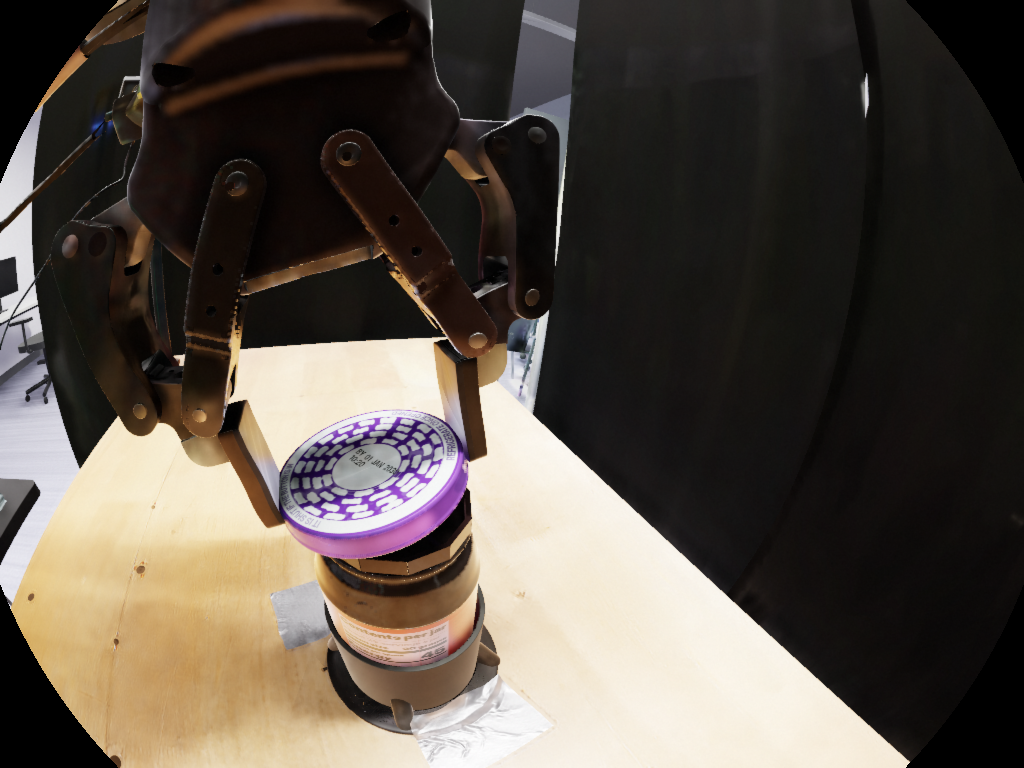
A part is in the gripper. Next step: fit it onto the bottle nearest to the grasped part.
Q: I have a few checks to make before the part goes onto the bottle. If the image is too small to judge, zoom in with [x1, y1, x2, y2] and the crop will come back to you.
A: [250, 380, 560, 690]
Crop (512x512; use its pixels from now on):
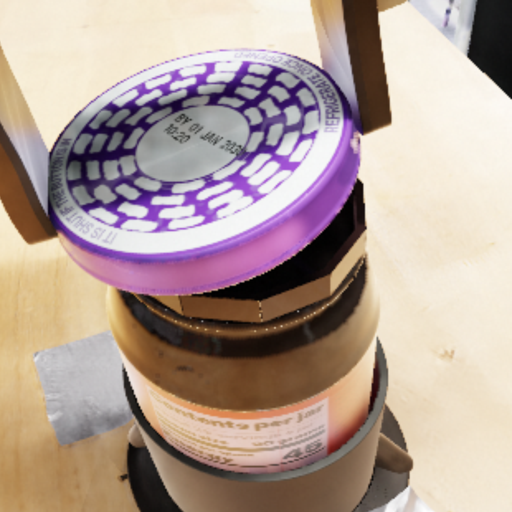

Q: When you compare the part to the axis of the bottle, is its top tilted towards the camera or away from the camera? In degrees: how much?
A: 1° towards

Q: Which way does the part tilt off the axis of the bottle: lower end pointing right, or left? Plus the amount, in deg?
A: 12° right

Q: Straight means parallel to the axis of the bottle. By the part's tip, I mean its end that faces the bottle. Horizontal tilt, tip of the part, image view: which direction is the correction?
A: Left

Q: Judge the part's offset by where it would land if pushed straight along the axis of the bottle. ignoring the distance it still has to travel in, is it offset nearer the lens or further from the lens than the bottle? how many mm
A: nearer the lens, 4.5 mm

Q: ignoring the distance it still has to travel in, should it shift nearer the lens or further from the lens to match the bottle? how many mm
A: further from the lens, 4.5 mm

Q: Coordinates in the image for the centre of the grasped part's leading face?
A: (201, 167)

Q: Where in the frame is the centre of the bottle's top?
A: (235, 198)

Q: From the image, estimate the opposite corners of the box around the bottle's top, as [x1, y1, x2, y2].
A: [104, 124, 365, 300]

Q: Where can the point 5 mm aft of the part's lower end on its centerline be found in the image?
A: (194, 148)

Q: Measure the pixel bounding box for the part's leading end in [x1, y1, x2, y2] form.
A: [54, 76, 361, 297]

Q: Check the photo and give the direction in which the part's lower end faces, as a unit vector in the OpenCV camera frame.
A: [0.08, 0.88, 0.47]

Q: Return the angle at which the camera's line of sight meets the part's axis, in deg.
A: 52

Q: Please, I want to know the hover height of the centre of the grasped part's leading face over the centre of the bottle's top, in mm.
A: 13.2

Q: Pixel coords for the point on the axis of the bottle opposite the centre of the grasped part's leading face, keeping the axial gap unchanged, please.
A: (232, 152)

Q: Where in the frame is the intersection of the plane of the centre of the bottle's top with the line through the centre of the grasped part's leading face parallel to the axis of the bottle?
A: (206, 214)
